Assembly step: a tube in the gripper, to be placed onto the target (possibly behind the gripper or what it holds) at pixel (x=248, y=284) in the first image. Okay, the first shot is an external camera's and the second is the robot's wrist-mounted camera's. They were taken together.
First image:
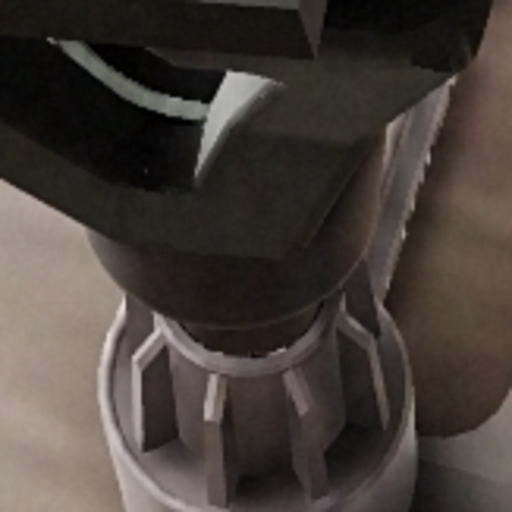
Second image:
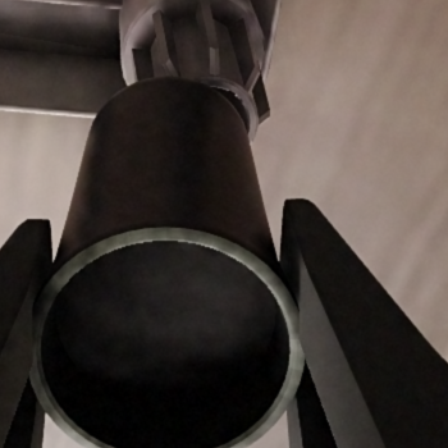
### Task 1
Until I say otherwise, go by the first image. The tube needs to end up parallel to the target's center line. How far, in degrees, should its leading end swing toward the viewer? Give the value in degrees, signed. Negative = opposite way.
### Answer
-4
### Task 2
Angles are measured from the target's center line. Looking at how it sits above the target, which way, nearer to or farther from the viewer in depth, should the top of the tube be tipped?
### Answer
Toward the viewer
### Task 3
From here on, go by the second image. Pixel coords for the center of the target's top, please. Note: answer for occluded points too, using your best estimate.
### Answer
(207,124)
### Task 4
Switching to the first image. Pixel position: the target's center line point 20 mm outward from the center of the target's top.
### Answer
(241,182)
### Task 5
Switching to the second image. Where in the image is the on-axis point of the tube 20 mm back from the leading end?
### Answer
(167,232)
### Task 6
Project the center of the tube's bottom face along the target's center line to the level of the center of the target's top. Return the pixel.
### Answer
(167,141)
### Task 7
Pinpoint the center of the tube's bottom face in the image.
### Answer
(168,146)
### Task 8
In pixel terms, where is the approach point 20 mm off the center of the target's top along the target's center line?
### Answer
(226,205)
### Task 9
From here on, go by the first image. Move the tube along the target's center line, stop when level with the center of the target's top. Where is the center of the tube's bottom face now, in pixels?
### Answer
(229,209)
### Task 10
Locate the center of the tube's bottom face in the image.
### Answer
(228,202)
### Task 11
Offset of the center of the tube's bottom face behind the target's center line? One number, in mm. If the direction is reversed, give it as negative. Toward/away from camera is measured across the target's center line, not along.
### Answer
6.1
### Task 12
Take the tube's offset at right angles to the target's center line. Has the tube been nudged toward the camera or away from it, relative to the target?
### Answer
Away from it
